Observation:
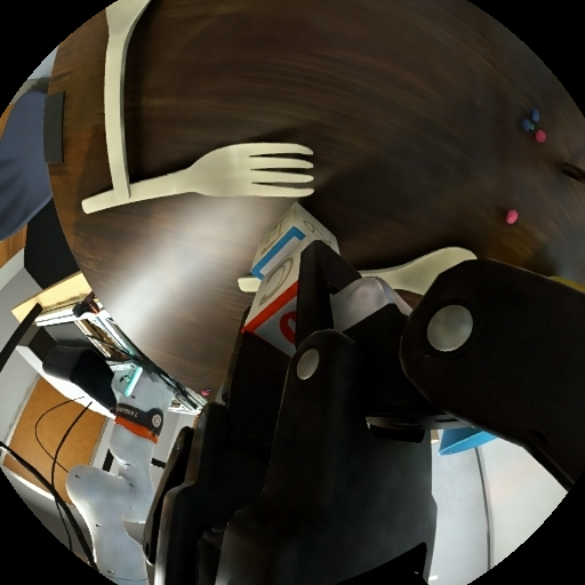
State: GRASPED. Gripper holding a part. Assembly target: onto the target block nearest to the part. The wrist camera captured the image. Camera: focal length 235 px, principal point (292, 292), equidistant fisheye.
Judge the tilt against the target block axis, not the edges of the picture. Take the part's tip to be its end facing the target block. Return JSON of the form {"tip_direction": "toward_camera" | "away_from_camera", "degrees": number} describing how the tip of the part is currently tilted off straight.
{"tip_direction": "away_from_camera", "degrees": 4}
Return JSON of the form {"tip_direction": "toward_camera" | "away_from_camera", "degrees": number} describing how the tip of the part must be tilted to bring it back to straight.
{"tip_direction": "toward_camera", "degrees": 4}
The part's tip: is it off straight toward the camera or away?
Away, by 4°.
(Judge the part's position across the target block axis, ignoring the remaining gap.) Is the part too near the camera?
No
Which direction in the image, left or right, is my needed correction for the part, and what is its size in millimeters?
Left, 6.3 mm
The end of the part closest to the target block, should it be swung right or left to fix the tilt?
It should be swung left.
